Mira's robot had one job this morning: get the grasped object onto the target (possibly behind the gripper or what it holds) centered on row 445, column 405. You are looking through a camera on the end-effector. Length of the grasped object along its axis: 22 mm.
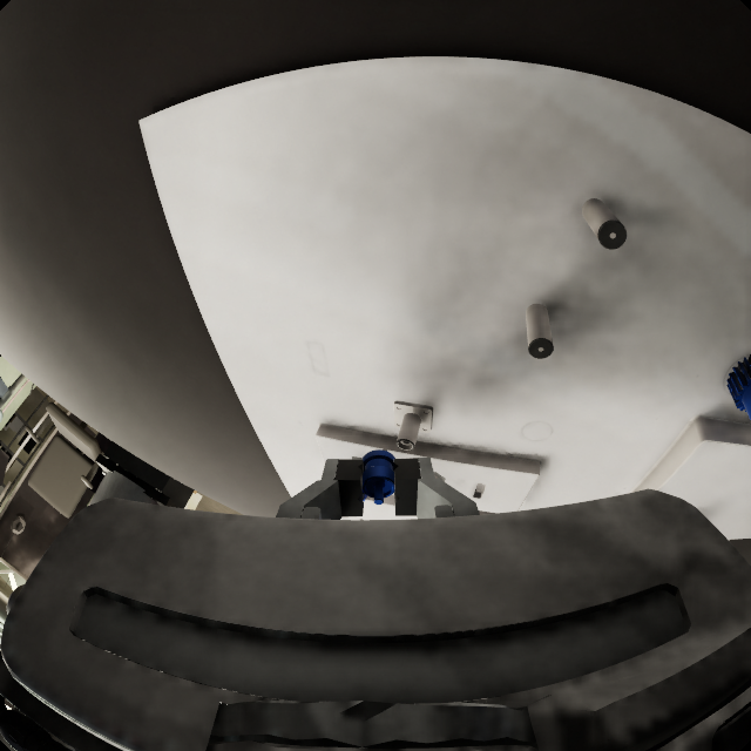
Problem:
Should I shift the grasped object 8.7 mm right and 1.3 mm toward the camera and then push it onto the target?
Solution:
No. Swing the grasped object's rear end 13 deg left and 17 deg away from the camera, pivoting on its leading end. Then make that move, and push it straight on.
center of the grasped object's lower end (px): (378, 461)
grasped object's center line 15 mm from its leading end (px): (378, 488)
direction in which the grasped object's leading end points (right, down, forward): [0.01, -0.51, 0.86]

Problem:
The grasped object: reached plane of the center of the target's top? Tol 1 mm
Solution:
no
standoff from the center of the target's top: 10.6 mm
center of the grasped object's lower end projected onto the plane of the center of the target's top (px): (385, 441)
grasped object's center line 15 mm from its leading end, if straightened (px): (368, 492)
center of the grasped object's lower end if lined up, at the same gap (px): (399, 466)
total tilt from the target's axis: 21 deg
